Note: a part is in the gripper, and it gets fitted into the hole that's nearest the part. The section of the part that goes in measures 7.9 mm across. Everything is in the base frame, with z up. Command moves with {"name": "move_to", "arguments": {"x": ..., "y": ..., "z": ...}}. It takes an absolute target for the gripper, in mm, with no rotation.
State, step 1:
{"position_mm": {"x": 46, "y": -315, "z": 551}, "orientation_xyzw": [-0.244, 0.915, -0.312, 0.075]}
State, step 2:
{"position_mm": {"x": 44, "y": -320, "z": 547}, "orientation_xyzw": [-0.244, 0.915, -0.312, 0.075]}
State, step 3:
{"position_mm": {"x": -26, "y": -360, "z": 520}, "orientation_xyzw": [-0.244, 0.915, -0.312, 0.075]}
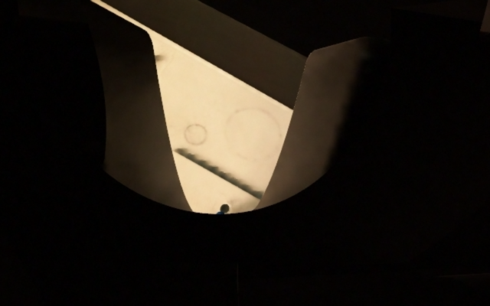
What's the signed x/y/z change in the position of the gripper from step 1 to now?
{"x": -72, "y": -45, "z": -31}
